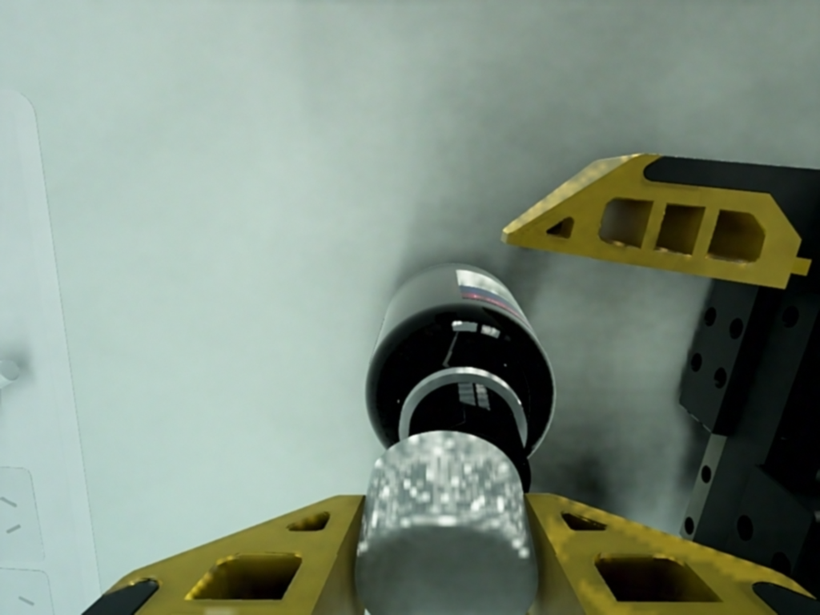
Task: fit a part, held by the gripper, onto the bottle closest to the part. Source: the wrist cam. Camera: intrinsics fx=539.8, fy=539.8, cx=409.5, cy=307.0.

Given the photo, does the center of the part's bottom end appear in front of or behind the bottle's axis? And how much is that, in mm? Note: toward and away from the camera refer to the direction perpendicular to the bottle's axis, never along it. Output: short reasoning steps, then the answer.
Leading end at (443, 493), bottle at (467, 478)
Gap along the axis ≈ 3.7 mm
Pushed straight on, it lands at (443, 481)
Its miss has a component of 1.6 px away from the viewer
Scale that way ≈ 4.81 px/mm
Offset = 1.6 / 4.81 = 0.3 mm
Answer: behind, 0.3 mm
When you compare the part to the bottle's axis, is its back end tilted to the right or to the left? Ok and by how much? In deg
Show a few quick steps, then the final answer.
Leading end at (443, 493)
10 mm back along its center line: (444, 537)
If it were straight, that would be at (444, 529)
The difference has a component of 0.6 px to the left
At about 6.22 px/mm, that's 0.6 / 6.22 = 0.1 mm
Its back end leans asin(0.1 / 10) = 1° that way, so its leading end points to the right
Answer: left, 1°
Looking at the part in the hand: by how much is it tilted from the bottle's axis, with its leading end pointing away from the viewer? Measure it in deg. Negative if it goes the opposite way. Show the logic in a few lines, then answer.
If it were straight, the part would be seen about 34° from end-on
It's seen about 43° from end-on
Its back end leans 43 - 34 = 9° away from the viewer, so its leading end points toward the viewer
Answer: -9
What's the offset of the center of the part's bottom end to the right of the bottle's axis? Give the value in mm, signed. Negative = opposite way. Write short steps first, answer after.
Leading end at (443, 493), bottle at (467, 478)
Gap along the axis ≈ 3.7 mm
Pushed straight on, it lands at (443, 481)
Its miss has a component of 23.9 px to the left
Scale that way ≈ 5.43 px/mm
Offset = 23.9 / 5.43 = 4.4 mm
Answer: -4.4
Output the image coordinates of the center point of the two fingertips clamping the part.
(444, 519)
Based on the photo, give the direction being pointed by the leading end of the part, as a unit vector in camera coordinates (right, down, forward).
[0.04, -0.41, 0.91]
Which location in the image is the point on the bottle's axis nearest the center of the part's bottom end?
(468, 490)
